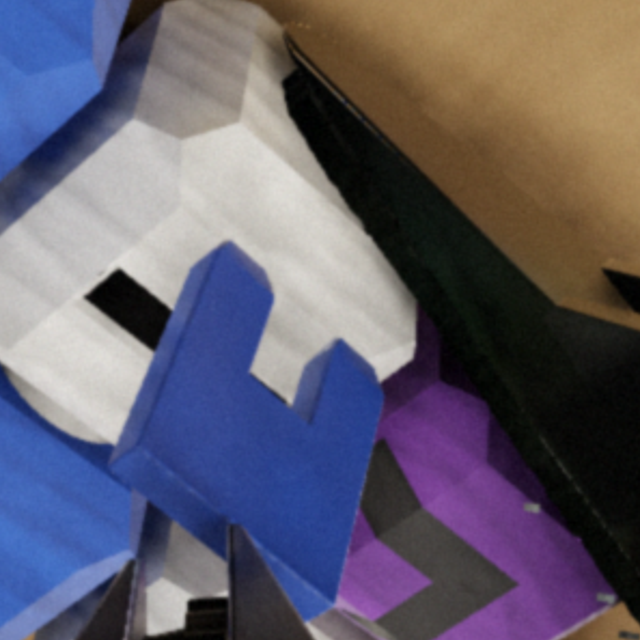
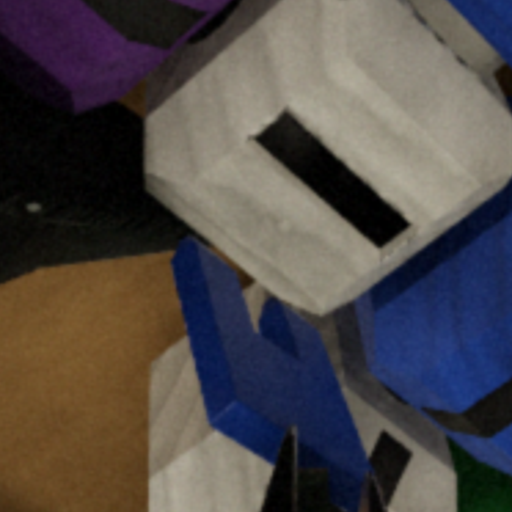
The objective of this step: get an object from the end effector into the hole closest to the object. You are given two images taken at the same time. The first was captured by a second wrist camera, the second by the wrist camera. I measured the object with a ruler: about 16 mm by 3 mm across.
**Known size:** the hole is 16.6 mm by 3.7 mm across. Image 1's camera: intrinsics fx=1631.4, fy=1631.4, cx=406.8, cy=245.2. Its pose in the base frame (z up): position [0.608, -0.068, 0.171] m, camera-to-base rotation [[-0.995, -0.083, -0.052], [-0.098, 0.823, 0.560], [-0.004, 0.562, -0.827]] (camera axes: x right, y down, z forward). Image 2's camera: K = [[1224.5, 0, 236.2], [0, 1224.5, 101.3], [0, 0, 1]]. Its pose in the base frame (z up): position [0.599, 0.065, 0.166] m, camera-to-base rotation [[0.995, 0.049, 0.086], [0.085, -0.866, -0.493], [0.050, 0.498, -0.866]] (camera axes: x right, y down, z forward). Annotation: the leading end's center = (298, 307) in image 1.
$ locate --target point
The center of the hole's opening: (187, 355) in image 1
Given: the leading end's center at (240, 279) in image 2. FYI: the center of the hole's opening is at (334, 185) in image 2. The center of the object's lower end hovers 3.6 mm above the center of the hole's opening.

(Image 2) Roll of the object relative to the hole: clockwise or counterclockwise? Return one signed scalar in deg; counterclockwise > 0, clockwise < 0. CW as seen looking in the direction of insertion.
1
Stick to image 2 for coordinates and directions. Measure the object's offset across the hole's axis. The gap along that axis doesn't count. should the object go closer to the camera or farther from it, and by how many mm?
closer to the camera, 6 mm
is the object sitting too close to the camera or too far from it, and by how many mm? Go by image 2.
too far from the camera, 6 mm
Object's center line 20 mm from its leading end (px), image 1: (231, 512)
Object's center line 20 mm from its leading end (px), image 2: (291, 439)
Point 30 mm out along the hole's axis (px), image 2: (388, 436)
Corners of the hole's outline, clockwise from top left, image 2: (253, 142), (287, 114), (412, 227), (379, 252)
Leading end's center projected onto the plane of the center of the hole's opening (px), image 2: (238, 254)
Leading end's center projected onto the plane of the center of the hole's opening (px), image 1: (301, 276)
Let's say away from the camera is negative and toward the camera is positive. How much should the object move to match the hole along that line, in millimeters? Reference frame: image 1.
-8 mm
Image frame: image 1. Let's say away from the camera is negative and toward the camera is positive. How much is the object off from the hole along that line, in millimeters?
+8 mm
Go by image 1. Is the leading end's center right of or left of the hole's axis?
Right
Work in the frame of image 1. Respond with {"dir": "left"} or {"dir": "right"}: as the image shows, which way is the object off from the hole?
{"dir": "right"}
